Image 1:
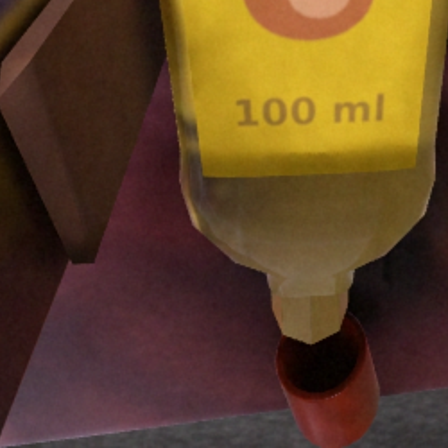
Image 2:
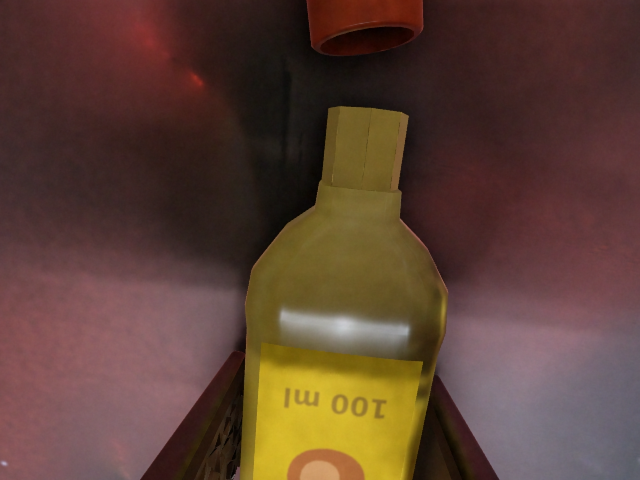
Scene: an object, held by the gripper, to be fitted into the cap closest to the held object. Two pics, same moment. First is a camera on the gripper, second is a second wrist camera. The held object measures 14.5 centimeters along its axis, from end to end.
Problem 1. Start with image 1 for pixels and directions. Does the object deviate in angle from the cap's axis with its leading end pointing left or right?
left
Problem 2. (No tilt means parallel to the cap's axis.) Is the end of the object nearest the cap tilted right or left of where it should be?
left
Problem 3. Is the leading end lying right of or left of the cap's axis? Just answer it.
right
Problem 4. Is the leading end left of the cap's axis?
no
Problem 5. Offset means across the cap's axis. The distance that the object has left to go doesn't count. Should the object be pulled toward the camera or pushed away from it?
pulled
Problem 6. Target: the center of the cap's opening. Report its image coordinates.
(320, 348)
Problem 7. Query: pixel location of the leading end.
(310, 306)
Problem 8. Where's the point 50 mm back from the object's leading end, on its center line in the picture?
(308, 113)
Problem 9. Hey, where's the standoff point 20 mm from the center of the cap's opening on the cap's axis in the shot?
(300, 288)
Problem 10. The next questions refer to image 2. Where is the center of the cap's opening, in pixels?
(366, 42)
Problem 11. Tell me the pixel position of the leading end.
(368, 111)
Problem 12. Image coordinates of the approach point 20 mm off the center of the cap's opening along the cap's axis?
(374, 152)
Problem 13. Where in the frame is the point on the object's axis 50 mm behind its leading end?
(340, 336)
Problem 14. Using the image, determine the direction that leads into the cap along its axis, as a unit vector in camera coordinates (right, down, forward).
[-0.11, -0.96, -0.26]
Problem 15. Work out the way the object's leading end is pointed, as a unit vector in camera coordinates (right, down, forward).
[0.10, -0.96, -0.26]
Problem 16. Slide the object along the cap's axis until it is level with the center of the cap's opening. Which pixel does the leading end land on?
(363, 44)
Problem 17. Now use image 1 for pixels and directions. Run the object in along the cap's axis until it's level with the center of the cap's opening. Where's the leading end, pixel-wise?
(321, 341)
